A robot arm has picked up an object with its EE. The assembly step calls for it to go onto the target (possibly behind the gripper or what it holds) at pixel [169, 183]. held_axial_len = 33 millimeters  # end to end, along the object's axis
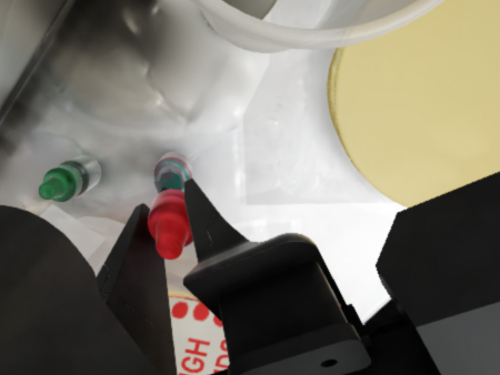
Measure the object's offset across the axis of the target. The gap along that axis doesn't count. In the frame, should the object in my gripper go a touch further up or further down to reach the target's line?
up
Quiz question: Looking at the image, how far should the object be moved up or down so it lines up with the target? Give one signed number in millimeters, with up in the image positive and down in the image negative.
+5 mm
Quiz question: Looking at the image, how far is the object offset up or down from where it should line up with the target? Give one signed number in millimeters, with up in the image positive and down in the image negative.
-5 mm
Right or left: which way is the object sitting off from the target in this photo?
right
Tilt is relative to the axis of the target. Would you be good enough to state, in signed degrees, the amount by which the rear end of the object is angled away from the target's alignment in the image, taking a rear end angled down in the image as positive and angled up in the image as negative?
+9°
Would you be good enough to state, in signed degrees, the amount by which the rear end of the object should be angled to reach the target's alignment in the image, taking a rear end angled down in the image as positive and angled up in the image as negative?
-9°
